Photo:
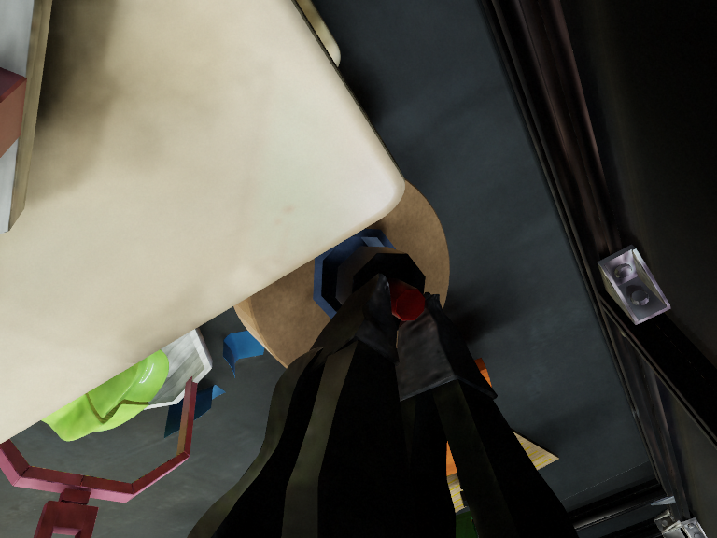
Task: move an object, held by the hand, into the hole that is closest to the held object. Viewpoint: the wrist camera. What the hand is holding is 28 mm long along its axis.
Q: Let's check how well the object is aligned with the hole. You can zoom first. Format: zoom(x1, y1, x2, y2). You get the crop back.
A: zoom(290, 170, 490, 370)
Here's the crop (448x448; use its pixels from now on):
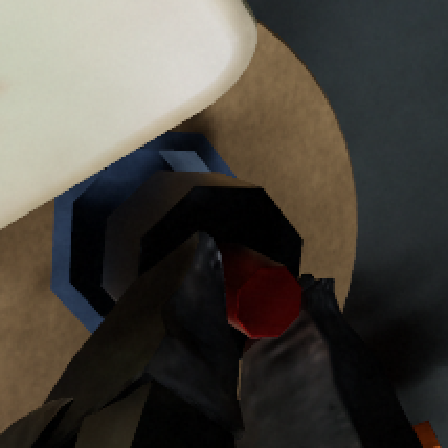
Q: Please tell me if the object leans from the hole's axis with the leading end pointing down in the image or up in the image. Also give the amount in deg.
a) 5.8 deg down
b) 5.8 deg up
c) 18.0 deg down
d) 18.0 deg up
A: b
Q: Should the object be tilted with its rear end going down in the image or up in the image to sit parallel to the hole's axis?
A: Up
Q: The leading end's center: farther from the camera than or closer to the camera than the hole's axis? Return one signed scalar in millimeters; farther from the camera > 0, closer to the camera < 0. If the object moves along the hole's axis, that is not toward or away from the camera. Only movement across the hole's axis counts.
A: 0.5
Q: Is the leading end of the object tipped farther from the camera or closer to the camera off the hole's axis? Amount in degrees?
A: 4.1 deg farther
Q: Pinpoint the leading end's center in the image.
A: (180, 252)
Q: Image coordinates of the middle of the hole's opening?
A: (156, 241)
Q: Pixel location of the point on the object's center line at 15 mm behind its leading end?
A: (223, 276)
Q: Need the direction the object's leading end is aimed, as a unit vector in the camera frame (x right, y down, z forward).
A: [-0.36, -0.19, 0.92]
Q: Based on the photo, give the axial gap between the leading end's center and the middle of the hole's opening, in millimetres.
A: 7.3
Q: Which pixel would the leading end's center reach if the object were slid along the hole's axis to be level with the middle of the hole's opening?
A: (158, 245)
